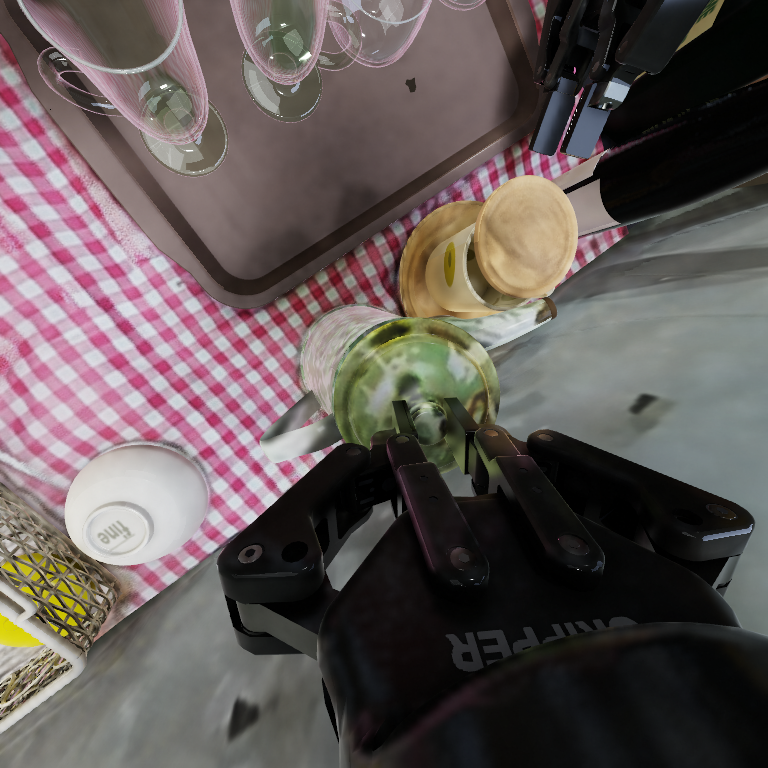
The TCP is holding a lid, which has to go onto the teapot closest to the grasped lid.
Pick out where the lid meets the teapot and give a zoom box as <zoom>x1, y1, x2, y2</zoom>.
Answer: <zoom>230, 260, 520, 550</zoom>
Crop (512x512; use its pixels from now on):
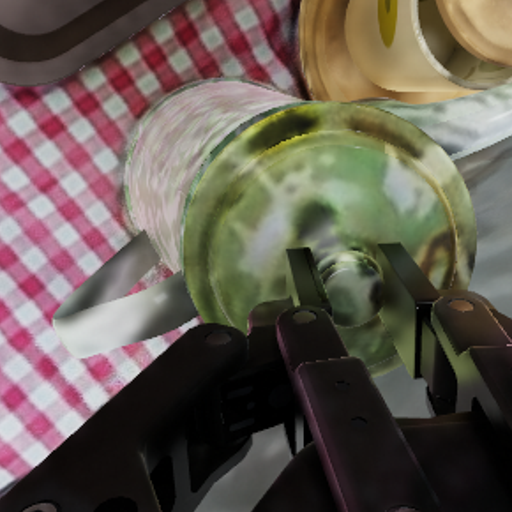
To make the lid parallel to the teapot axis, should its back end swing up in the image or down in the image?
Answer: Up
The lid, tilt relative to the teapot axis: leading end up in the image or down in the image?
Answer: Up
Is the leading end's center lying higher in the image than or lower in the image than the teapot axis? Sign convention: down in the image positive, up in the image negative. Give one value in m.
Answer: 0.000
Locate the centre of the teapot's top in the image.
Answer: (315, 242)
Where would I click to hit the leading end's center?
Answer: (330, 252)
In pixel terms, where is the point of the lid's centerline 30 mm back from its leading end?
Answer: (347, 290)
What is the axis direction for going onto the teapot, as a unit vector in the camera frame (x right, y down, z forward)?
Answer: [-0.25, -0.18, 0.95]
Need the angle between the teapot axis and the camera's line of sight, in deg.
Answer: 22.8°
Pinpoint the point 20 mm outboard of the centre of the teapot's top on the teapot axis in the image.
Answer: (335, 256)
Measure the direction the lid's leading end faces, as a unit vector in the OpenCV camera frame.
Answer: [-0.07, -0.31, 0.95]
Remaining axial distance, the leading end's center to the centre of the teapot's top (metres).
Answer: 0.015 m
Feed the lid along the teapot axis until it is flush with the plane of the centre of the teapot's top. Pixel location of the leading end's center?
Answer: (315, 241)
